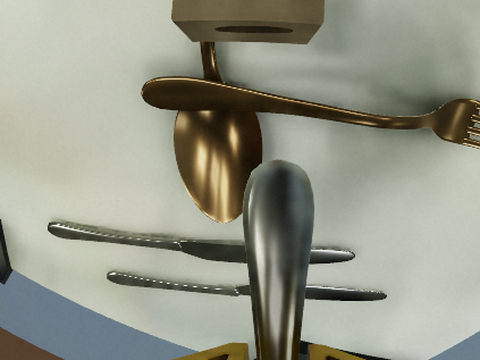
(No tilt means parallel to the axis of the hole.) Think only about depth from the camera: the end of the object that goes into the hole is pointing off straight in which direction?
Away from the camera
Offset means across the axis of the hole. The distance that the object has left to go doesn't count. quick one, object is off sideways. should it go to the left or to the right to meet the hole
to the left
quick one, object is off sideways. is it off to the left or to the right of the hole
to the right
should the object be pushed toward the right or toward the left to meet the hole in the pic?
toward the left
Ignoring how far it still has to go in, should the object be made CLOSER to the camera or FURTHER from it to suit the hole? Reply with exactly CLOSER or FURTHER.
FURTHER
